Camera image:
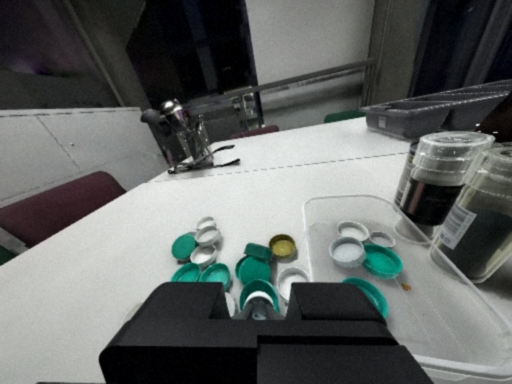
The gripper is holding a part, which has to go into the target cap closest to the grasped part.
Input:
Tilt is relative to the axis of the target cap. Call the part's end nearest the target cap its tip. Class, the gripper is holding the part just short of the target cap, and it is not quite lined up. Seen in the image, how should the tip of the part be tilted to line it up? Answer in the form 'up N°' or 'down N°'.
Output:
down 17°

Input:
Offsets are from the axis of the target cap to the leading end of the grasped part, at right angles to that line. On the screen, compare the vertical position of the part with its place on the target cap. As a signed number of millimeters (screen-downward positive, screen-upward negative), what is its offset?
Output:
-2 mm

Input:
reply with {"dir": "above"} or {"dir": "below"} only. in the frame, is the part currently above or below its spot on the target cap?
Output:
{"dir": "above"}

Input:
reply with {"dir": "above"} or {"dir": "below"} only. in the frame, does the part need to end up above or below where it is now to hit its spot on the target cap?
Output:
{"dir": "below"}

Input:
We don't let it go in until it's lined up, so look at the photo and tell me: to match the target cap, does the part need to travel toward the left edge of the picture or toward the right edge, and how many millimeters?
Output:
Toward the left edge, 6 mm

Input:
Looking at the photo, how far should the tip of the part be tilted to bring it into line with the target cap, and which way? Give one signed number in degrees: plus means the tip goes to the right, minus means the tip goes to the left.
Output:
13°
